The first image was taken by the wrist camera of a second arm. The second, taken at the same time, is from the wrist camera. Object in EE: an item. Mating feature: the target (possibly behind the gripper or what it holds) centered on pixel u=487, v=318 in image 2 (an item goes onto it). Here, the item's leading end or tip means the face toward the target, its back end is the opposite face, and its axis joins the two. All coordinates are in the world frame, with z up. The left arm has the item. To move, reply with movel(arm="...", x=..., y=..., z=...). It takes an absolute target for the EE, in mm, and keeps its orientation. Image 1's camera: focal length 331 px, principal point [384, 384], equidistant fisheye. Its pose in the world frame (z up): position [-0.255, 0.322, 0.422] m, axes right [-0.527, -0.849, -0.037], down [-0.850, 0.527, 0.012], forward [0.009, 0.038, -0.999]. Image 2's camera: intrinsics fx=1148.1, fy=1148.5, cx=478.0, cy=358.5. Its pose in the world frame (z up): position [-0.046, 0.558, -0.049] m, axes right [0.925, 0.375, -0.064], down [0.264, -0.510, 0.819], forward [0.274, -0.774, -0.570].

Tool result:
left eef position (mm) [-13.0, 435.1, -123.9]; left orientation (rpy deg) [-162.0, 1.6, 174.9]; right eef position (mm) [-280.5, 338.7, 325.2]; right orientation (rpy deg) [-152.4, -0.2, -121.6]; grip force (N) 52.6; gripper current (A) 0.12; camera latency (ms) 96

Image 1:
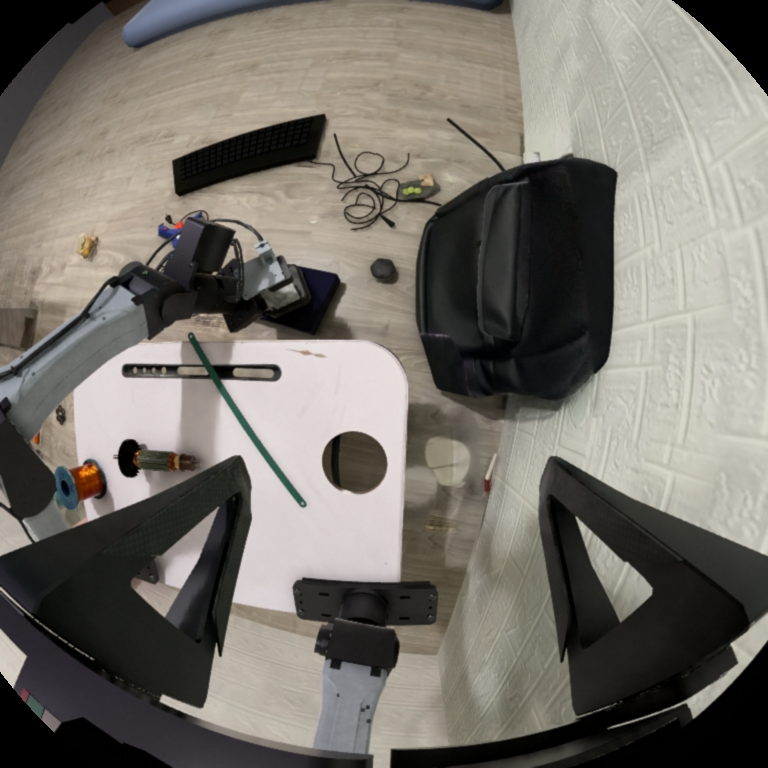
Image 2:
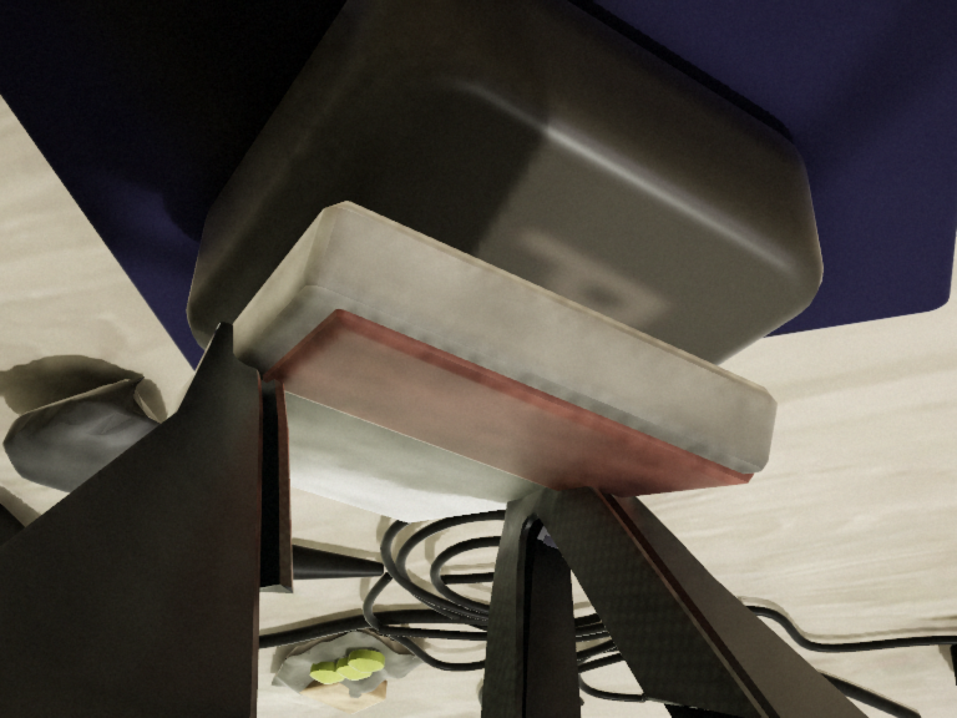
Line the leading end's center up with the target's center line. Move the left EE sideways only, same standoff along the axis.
movel(arm="left", x=4.6, y=411.7, z=-123.9)

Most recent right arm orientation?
[-152.4, -0.2, -121.6]
